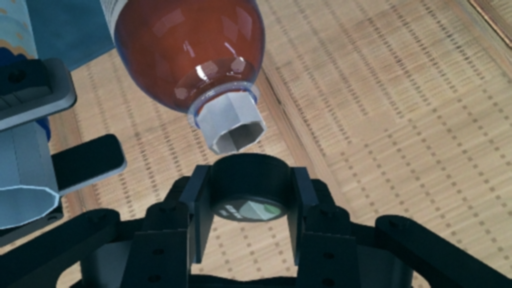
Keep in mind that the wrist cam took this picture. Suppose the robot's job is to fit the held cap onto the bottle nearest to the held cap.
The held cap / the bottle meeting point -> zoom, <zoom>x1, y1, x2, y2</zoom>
<zoom>180, 70, 340, 230</zoom>
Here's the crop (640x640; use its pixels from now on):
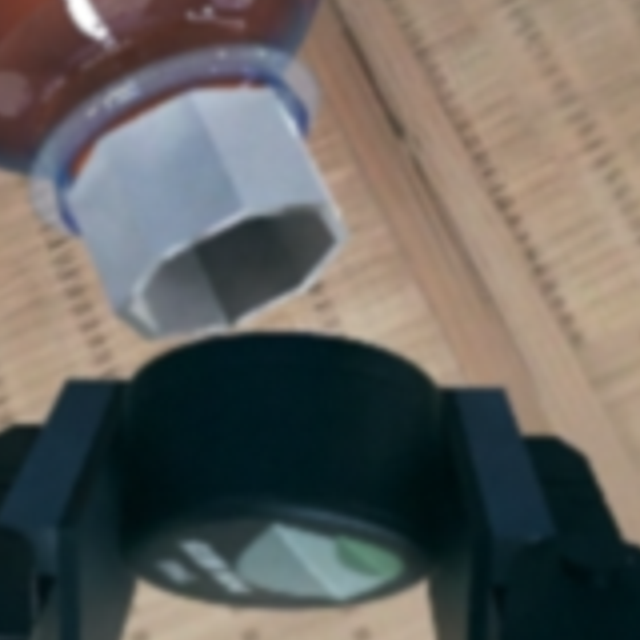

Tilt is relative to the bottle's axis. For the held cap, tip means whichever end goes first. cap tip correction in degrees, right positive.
-23.4

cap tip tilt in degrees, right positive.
23.4
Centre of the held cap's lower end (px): [283, 399]
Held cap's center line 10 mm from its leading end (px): [281, 496]
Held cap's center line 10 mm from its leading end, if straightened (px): [324, 489]

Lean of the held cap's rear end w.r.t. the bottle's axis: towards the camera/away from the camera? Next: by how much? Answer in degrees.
7.1° towards

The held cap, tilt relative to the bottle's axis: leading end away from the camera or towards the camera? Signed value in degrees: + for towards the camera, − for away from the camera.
-7.1

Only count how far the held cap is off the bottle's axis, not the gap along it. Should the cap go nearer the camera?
Yes

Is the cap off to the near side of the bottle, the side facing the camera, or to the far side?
far
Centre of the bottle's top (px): [236, 274]
